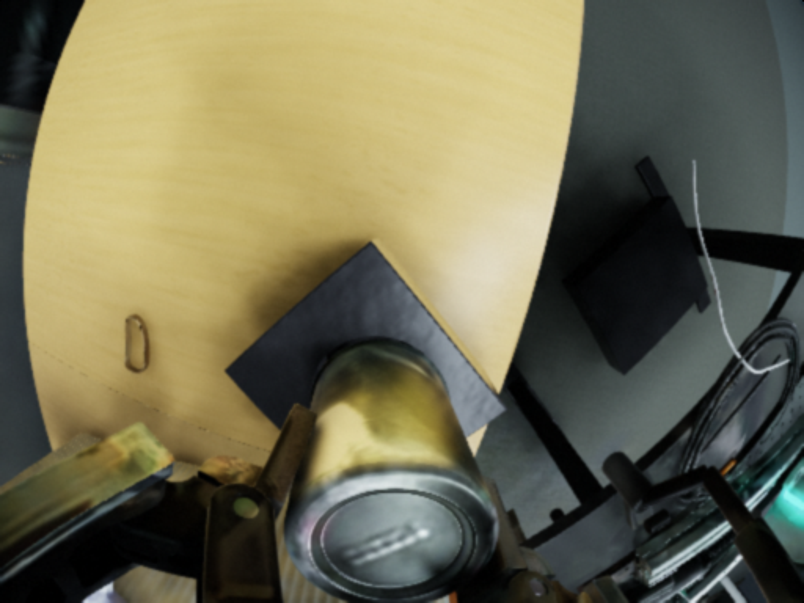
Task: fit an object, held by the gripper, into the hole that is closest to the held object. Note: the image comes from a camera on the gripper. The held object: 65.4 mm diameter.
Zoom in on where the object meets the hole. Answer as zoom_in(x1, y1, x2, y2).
zoom_in(120, 143, 580, 603)
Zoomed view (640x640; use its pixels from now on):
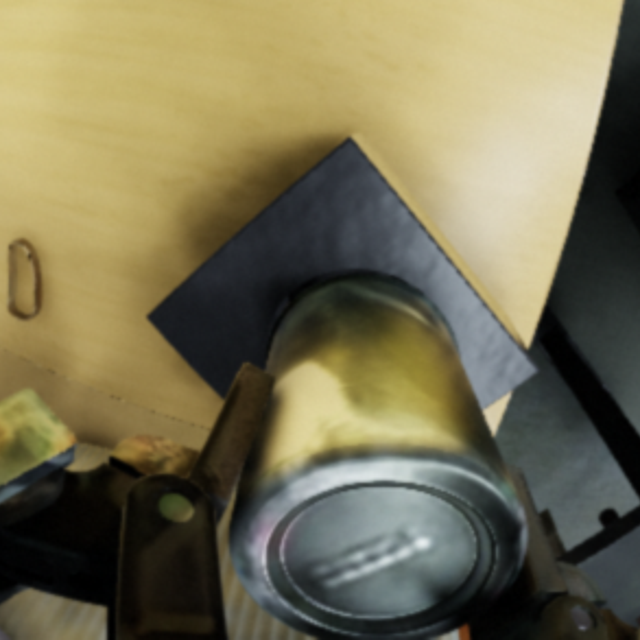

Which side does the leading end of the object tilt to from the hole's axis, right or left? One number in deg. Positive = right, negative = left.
-4

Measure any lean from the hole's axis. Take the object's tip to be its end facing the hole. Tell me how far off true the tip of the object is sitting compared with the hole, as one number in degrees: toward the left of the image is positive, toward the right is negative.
4°

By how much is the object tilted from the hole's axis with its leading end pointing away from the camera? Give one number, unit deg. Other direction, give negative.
9

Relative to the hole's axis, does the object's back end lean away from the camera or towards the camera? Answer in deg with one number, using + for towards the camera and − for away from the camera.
9

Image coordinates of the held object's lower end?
[363, 369]

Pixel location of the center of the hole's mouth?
[360, 358]

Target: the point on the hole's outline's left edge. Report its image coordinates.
[266, 346]

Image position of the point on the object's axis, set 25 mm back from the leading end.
[366, 400]

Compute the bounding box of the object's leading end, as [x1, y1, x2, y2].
[266, 273, 459, 452]

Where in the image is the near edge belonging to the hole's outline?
[370, 268]

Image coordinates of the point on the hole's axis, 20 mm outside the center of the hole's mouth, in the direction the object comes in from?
[356, 388]

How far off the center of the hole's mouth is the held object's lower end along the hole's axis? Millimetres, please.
8.0 mm

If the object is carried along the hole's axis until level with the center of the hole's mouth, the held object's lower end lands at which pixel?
[364, 357]
